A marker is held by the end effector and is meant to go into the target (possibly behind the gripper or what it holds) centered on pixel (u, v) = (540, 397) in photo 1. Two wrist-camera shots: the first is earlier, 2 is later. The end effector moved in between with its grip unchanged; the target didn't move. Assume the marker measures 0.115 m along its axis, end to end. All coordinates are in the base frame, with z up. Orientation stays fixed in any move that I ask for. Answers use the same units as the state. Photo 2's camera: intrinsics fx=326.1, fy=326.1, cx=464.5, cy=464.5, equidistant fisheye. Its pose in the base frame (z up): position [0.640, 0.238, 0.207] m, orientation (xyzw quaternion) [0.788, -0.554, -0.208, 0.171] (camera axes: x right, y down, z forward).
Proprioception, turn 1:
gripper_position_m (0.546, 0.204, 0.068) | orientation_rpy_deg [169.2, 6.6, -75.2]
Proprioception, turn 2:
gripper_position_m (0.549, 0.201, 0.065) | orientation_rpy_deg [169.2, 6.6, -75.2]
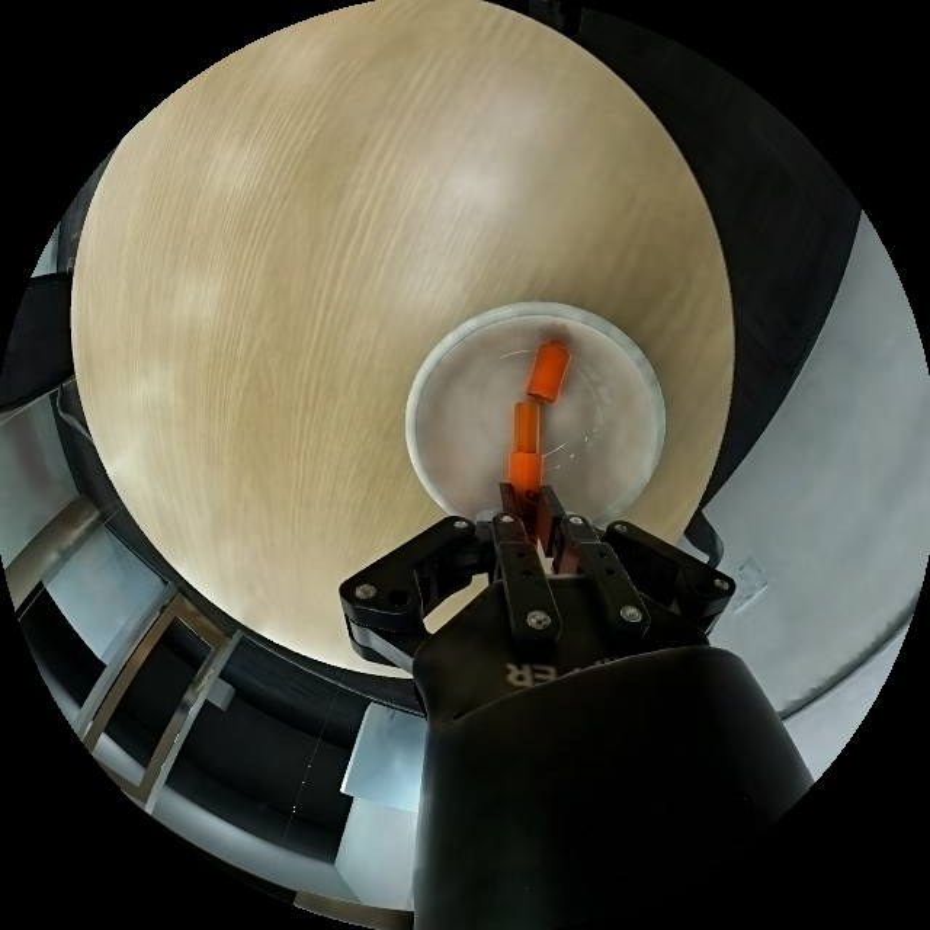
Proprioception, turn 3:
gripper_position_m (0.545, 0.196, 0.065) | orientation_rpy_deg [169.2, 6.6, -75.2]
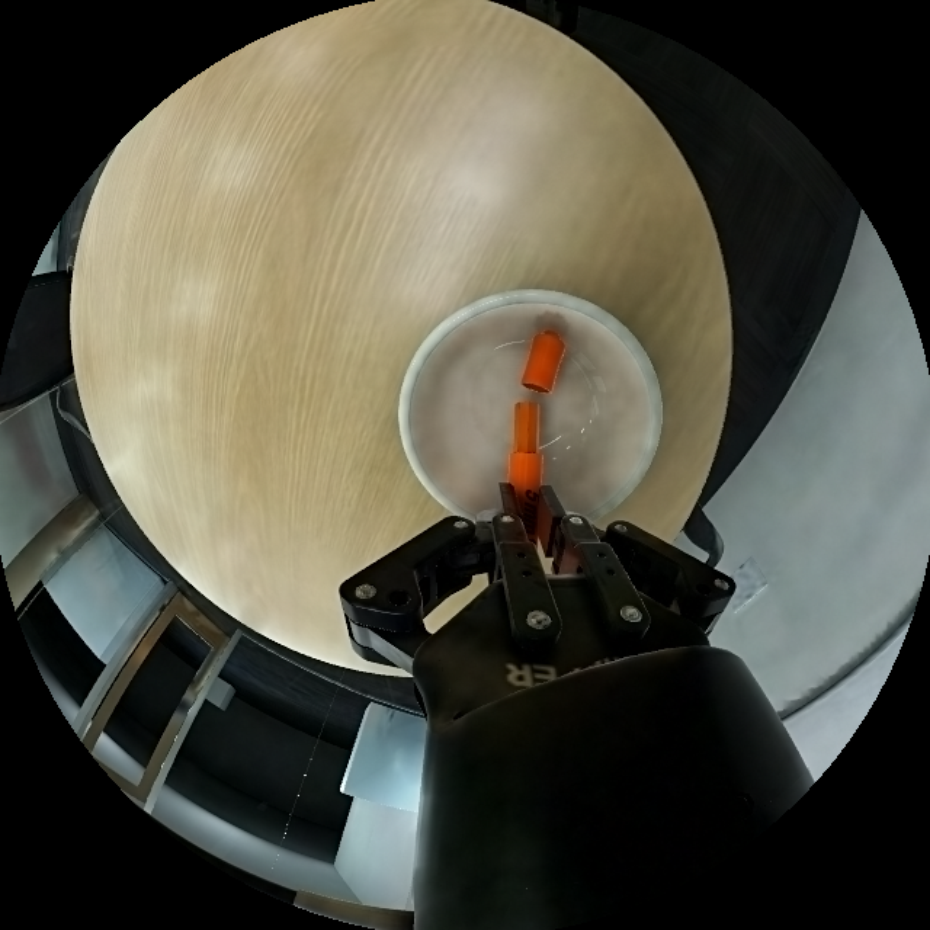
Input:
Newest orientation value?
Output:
[169.2, 6.6, -75.2]
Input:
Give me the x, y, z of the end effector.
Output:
(0.545, 0.196, 0.065)
